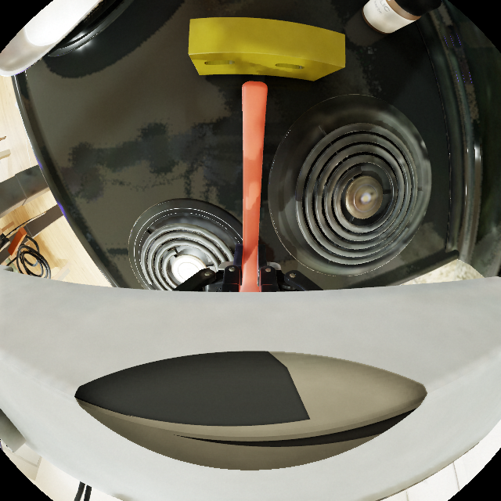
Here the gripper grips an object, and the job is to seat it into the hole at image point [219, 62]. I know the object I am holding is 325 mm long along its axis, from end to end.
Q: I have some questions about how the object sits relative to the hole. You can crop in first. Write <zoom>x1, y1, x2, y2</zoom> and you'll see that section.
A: <zoom>160, 20, 330, 190</zoom>
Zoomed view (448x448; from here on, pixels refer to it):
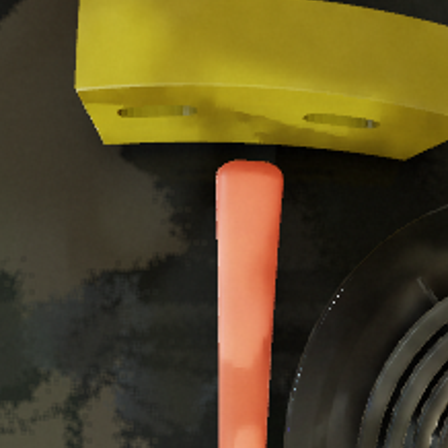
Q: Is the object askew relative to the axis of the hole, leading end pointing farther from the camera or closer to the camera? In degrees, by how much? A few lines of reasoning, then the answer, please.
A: If it were straight, the object would be seen about 77° from end-on
It's seen about 74° from end-on
Its tail end leans 77 - 74 = 3° closer to the camera, so its leading end points farther from the camera
Answer: Farther, 3 degrees
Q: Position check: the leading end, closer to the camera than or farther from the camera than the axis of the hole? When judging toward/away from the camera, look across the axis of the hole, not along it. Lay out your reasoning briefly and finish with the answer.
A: Leading end at [250, 162], hole at [157, 111]
Gap along the axis ≈ 16.1 mm
Pushed straight in, it lands at [251, 115]
Its miss has a component of 4.3 px farther from the camera
Scale that way ≈ 0.91 px/mm
Offset = 4.3 / 0.91 = 4.7 mm
Answer: Farther
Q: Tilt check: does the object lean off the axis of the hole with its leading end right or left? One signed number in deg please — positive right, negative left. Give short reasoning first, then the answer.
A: Leading end at [250, 162]
50 mm back along its center line: [245, 316]
If it were straight, that would be at [247, 316]
The difference has a component of 1.9 px left
At about 3.25 px/mm, that's 1.9 / 3.25 = 0.6 mm
Its tail end leans asin(0.6 / 50) = 1° that way, so its leading end points right
Answer: 1
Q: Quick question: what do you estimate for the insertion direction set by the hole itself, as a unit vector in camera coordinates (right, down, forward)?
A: [0.02, -0.85, -0.52]
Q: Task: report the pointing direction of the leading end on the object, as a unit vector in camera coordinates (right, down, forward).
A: [0.03, -0.88, -0.47]
